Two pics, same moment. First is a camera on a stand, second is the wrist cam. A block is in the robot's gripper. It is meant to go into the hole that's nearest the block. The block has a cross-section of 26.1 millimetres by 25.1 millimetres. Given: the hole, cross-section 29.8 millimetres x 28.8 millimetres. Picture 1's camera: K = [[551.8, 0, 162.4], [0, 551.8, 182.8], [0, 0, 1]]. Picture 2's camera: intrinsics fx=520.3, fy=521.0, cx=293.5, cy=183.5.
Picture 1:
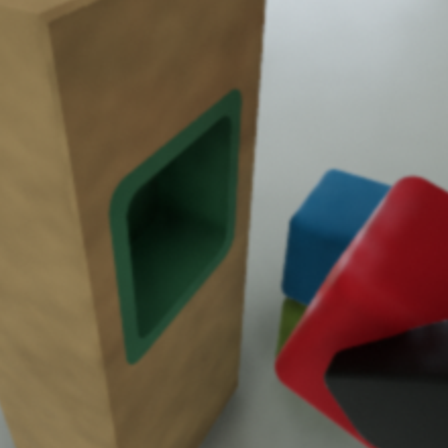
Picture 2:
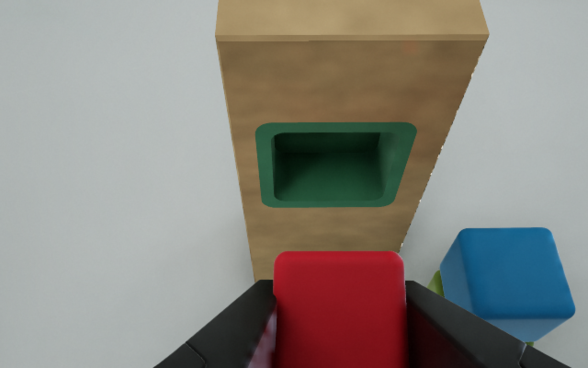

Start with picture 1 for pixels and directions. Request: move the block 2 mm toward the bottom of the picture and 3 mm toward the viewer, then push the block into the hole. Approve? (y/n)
No. That move goes the wrong way. Swing the block's back end 12 degrees toward the top of the picture and 12 degrees toward the viewer, pivoting on its leading end. Shift the block 2 mm toward the bottom of the picture and 3 mm away from the viewer. Then guide it straight in.

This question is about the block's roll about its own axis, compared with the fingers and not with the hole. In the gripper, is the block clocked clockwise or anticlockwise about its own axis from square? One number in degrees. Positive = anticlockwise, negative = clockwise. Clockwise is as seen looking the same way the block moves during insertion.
2
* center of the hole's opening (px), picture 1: [185, 226]
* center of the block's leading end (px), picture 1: [334, 271]
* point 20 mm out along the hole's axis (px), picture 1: [301, 273]
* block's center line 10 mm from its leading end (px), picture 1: [401, 315]
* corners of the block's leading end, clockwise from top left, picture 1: [407, 163], [338, 276], [264, 375], [331, 268]
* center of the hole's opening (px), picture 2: [331, 170]
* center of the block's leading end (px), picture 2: [335, 257]
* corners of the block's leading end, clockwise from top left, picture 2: [274, 249], [403, 249], [384, 264], [281, 264]
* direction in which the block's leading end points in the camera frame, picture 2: [0.00, -0.96, 0.26]
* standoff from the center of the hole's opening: 25 mm
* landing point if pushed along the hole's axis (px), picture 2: [330, 162]
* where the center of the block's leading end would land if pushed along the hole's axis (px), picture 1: [183, 212]

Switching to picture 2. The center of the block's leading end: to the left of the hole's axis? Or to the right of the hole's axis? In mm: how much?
0 mm
